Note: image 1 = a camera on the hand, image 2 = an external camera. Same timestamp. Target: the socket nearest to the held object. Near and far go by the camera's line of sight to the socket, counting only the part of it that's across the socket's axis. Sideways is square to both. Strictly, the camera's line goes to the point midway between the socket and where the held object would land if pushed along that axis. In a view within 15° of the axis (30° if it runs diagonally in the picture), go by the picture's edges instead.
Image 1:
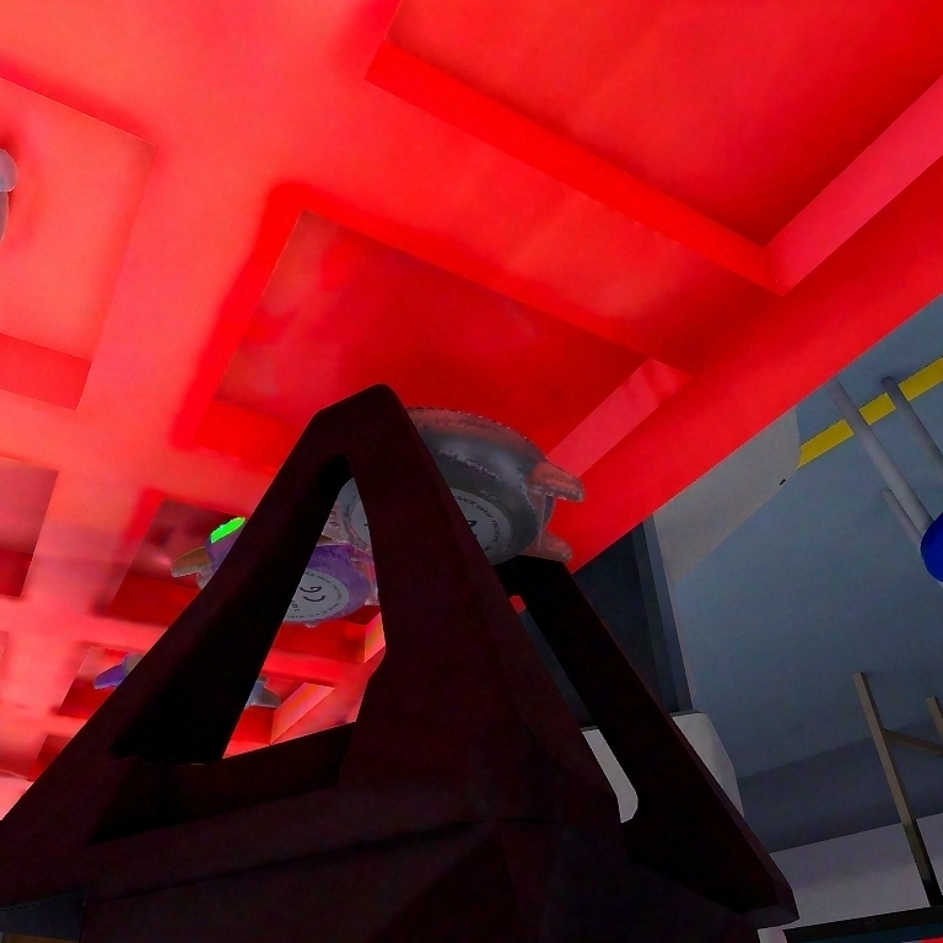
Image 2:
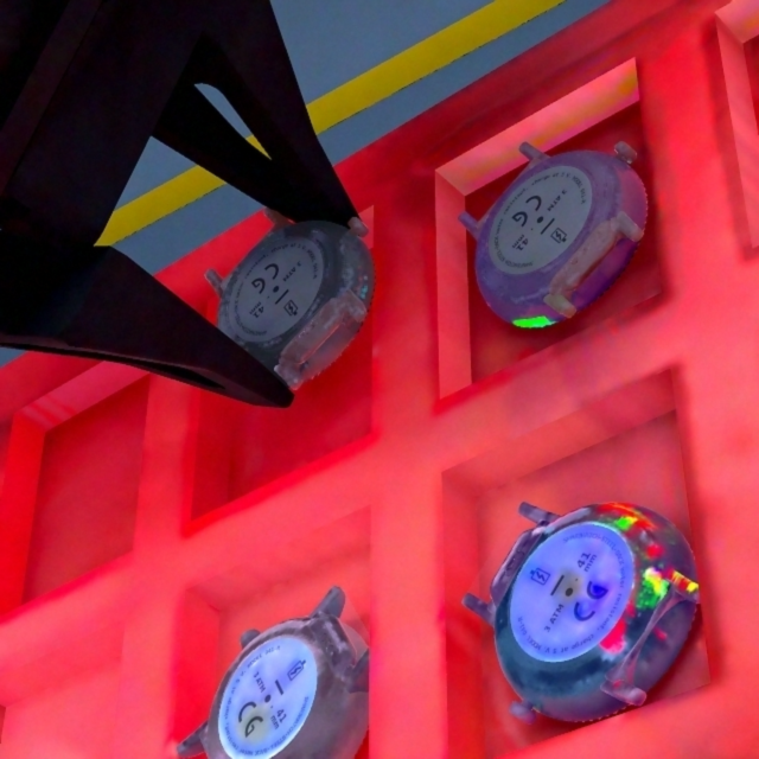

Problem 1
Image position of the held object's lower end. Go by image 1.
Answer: (437, 475)
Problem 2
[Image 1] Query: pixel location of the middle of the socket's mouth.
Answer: (433, 409)
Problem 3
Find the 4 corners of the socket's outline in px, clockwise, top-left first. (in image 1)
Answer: (299, 203), (694, 375), (513, 534), (189, 442)
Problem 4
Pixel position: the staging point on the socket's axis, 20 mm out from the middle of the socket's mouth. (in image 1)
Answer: (434, 506)
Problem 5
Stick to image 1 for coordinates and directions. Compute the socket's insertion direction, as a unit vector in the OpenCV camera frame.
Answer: [-0.04, -0.80, 0.59]
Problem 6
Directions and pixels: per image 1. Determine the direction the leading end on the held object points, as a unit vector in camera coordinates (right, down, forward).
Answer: [0.07, -0.82, 0.57]
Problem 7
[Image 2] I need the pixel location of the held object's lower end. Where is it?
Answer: (304, 311)
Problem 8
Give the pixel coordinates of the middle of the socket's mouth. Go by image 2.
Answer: (283, 361)
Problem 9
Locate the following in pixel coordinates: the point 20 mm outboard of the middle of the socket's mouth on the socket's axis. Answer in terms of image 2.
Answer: (224, 319)
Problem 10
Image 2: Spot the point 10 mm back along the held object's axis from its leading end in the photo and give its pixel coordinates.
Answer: (278, 291)
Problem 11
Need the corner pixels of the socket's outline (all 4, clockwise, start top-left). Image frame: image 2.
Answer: (207, 300), (375, 203), (373, 433), (188, 524)
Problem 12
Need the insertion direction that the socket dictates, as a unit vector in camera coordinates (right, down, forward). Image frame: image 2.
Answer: [0.64, 0.48, 0.60]
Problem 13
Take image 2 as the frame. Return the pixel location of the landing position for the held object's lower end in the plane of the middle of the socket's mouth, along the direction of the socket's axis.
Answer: (318, 322)
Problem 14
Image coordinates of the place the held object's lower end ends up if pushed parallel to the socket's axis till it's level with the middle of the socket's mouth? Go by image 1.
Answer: (436, 454)
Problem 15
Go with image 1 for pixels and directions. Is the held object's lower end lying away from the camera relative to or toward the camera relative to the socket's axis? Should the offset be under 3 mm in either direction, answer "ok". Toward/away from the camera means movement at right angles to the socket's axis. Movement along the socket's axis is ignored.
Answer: away
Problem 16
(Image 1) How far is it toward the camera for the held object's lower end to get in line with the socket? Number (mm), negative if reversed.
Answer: 12.4
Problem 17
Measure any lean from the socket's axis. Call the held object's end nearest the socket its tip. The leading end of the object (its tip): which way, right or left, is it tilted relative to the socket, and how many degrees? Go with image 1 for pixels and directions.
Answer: Right, 6°
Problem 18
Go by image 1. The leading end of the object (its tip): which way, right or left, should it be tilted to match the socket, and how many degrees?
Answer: Left, 6°
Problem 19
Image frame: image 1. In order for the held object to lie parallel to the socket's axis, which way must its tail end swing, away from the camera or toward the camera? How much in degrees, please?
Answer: 2° toward
